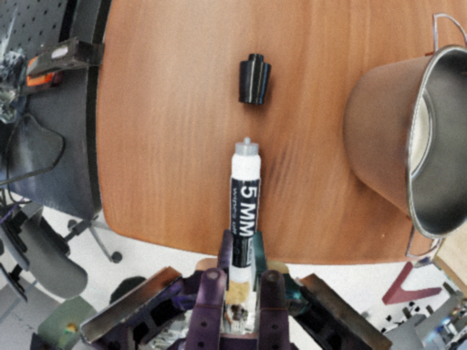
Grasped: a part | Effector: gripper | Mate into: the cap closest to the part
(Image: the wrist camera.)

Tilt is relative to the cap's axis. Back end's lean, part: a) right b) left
a
